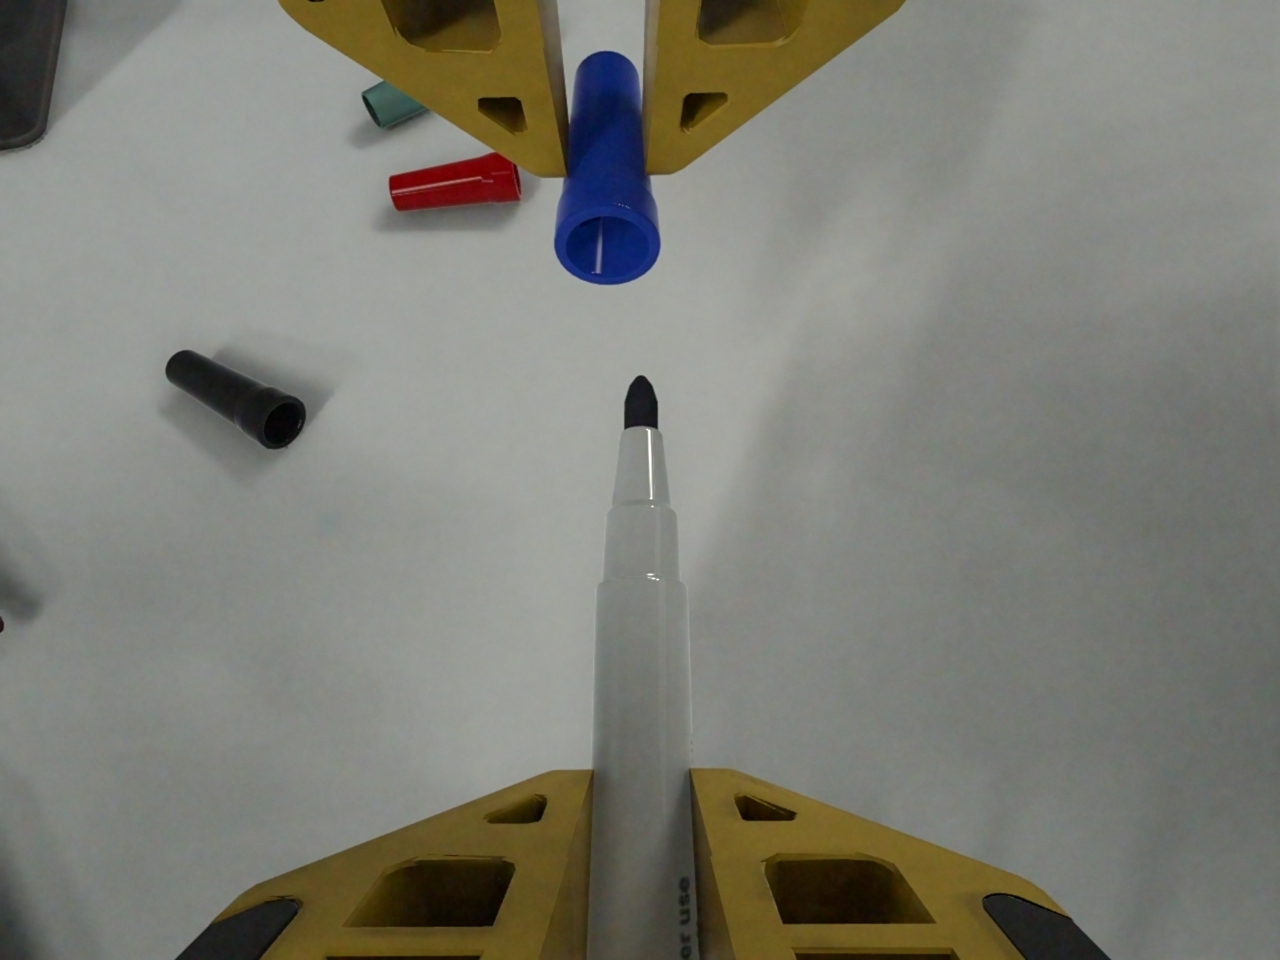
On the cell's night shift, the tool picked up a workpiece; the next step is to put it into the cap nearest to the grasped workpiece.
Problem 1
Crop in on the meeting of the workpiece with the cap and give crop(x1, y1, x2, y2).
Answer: crop(400, 170, 840, 610)
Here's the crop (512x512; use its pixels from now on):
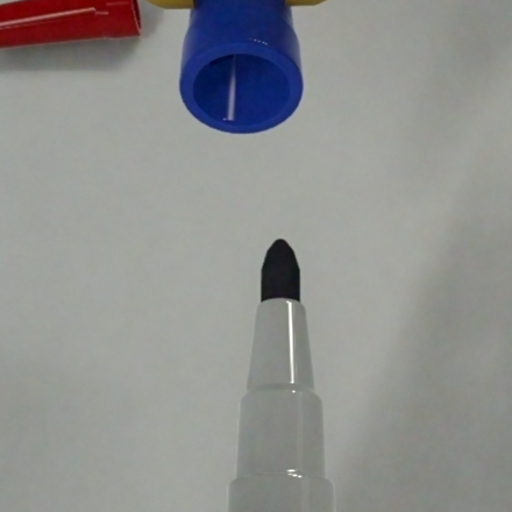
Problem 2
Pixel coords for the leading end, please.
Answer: (280, 240)
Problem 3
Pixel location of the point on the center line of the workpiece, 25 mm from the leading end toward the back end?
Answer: (281, 447)
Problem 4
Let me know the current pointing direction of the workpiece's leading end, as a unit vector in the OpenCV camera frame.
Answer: [0.00, -0.94, 0.35]
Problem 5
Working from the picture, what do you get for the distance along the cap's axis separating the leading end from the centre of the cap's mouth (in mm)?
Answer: 12 mm
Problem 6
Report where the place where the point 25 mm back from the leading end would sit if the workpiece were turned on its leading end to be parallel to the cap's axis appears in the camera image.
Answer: (285, 435)
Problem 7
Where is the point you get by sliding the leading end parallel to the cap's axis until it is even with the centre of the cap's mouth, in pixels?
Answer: (278, 163)
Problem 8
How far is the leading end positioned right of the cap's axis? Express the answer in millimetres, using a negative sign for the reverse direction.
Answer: 4
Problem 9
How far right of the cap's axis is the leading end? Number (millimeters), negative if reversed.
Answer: 4
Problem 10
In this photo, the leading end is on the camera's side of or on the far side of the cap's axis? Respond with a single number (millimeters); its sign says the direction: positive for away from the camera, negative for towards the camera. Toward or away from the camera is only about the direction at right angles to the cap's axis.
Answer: 12
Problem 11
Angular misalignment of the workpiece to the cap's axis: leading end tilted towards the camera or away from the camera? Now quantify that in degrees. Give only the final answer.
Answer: Towards, 9 degrees
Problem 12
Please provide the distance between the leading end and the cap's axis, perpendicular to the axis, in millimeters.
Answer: 13 mm
